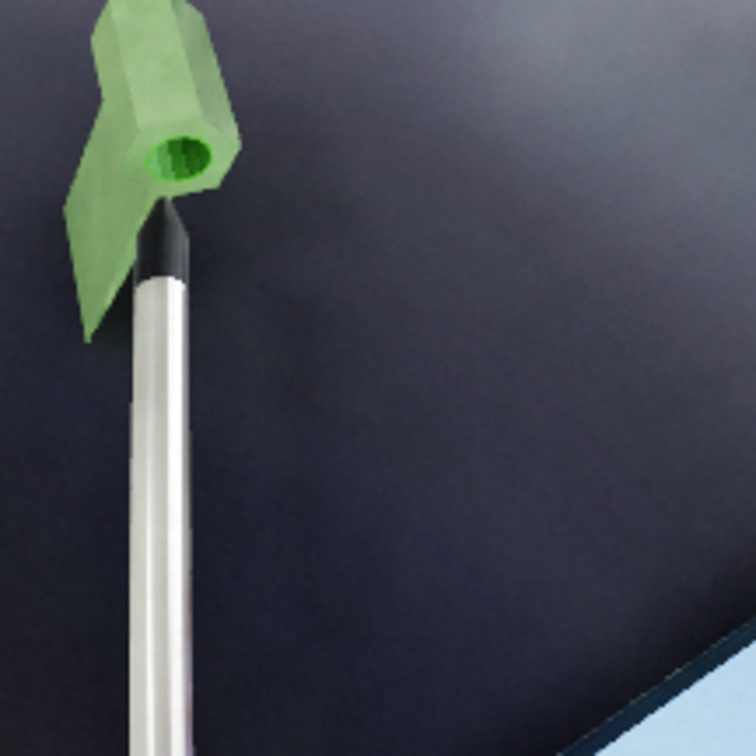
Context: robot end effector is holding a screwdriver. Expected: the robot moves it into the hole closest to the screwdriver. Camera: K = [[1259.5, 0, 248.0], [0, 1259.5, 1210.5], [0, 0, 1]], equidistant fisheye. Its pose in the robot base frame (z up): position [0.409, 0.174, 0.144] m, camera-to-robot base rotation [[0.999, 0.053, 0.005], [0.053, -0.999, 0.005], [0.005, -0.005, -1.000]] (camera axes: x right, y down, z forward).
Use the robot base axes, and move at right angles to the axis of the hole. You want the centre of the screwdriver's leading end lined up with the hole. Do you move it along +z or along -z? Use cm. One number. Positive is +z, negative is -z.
-0.03

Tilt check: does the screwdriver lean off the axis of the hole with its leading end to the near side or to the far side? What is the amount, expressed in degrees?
far side, 1°

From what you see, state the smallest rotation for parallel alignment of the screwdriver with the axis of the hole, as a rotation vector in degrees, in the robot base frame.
[0, 0, 8]

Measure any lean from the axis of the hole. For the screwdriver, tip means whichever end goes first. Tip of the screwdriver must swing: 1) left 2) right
1

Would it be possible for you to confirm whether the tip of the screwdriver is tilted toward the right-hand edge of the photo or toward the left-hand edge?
It is tilted toward the right-hand edge.

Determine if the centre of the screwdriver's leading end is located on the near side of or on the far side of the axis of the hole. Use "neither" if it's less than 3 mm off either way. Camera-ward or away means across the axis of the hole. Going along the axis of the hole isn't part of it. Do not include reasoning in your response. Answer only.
neither

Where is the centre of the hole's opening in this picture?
[180, 159]

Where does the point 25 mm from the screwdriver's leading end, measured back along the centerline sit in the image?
[160, 353]

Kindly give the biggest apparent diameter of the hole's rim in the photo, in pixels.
63 px

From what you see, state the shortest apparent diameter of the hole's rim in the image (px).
41 px

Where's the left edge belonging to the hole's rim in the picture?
[148, 165]

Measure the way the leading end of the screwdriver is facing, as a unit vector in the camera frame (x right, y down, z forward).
[-0.02, -1.00, 0.01]

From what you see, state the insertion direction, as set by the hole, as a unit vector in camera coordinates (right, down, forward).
[-0.17, -0.99, 0.00]

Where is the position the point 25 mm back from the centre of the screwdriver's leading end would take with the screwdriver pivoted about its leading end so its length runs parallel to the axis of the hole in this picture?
[196, 350]

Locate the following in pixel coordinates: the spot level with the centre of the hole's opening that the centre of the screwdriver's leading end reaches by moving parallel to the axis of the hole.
[153, 161]
